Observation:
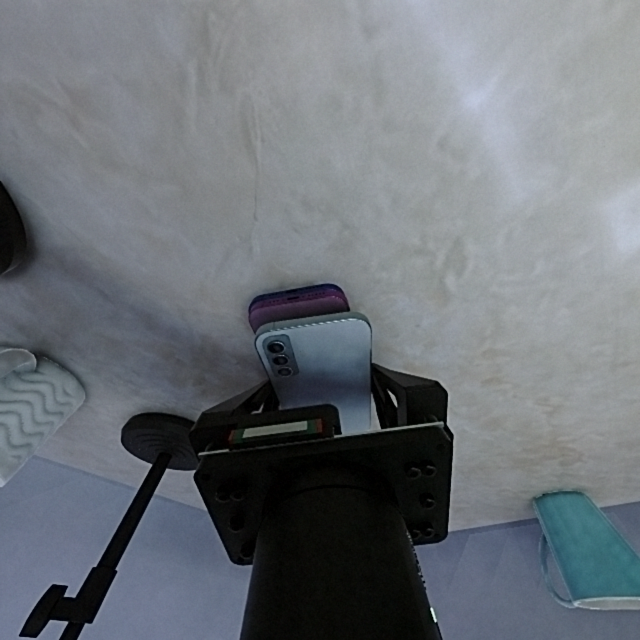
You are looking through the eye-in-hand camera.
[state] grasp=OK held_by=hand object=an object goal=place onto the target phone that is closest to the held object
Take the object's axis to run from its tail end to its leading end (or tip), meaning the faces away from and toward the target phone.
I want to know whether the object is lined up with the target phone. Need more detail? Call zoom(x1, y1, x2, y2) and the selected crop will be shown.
zoom(210, 210, 480, 480)
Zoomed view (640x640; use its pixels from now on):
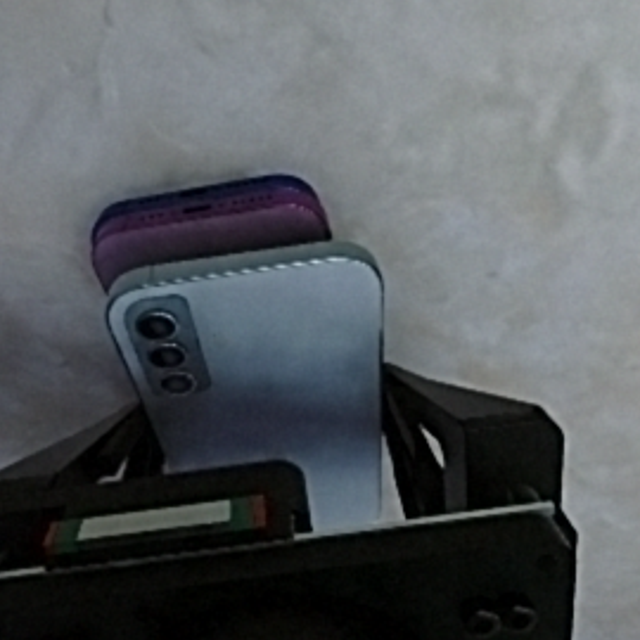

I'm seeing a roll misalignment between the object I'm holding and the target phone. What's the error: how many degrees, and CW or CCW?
5.6° CW

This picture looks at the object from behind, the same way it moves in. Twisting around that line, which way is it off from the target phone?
Clockwise.

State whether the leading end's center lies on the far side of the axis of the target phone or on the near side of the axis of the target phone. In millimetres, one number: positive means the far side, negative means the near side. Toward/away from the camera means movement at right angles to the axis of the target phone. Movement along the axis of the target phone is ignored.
-1.1

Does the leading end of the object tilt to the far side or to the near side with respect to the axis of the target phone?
Near side

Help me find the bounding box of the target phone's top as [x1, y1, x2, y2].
[74, 195, 381, 513]

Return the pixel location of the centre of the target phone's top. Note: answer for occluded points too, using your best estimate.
[254, 392]

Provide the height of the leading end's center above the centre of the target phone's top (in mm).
11.7

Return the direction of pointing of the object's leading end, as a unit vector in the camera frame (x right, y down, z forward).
[-0.07, -0.65, 0.75]

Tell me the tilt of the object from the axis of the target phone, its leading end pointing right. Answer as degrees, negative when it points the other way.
-7.0

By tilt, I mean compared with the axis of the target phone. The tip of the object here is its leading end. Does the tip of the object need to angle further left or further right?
Further right

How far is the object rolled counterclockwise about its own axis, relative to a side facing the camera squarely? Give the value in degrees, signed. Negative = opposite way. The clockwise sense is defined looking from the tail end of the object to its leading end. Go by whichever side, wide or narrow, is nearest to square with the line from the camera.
3.6

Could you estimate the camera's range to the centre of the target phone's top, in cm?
21.1 cm

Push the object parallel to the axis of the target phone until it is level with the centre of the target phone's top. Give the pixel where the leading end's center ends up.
[271, 391]

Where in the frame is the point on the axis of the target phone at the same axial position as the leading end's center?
[252, 419]

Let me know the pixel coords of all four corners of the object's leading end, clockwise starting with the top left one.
[95, 271], [378, 231], [376, 509], [205, 531]

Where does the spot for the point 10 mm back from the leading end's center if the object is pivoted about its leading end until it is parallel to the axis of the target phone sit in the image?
[268, 444]

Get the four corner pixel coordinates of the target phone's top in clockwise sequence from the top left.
[74, 236], [322, 195], [381, 501], [213, 513]

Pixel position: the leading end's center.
[269, 419]
